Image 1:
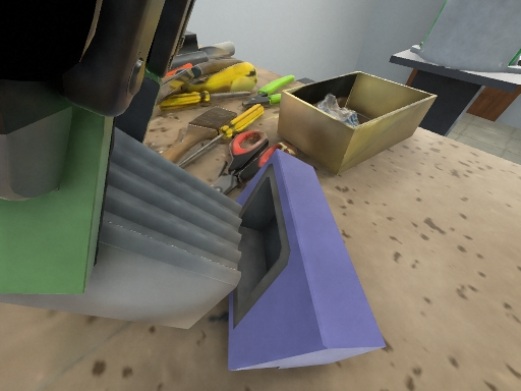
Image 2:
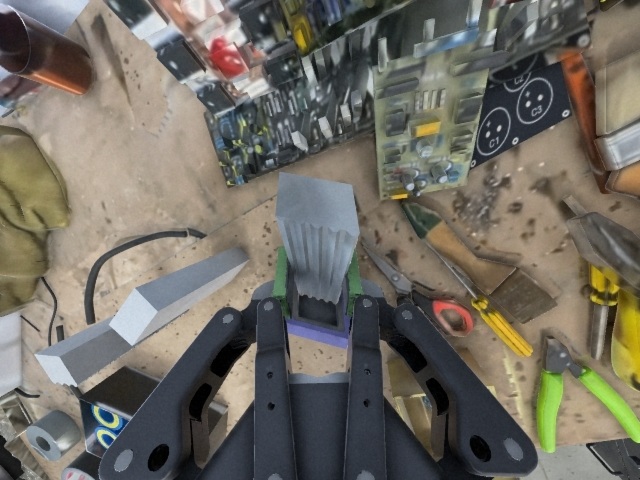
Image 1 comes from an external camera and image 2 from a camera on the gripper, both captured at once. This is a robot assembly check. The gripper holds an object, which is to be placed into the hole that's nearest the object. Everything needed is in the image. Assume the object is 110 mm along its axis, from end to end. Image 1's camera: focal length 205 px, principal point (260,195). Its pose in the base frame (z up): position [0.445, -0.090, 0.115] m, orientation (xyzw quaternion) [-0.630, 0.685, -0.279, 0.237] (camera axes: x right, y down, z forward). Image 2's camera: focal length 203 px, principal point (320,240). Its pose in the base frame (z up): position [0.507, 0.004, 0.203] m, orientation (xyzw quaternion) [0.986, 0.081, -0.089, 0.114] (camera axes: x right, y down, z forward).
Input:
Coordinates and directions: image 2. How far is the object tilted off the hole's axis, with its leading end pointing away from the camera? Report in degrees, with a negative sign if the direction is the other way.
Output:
+14

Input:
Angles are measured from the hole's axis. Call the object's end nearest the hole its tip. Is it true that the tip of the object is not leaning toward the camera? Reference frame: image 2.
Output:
Yes

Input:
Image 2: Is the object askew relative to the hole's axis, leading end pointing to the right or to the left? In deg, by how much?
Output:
1° right

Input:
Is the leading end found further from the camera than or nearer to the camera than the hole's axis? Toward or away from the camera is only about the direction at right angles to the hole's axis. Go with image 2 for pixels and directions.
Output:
Further
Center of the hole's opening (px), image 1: (254,236)
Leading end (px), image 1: (217,259)
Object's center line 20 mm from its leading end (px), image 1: (171,241)
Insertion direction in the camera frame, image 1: [0.83, 0.31, 0.45]
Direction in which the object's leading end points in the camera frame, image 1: [0.68, 0.48, 0.55]
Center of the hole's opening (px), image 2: (317,304)
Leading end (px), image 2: (317,283)
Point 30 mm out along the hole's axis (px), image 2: (317,285)
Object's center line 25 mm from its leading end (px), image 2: (316,273)
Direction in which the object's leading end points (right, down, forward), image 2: [0.00, 0.51, 0.86]
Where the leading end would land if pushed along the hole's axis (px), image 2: (317,288)
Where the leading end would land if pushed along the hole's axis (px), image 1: (235,262)
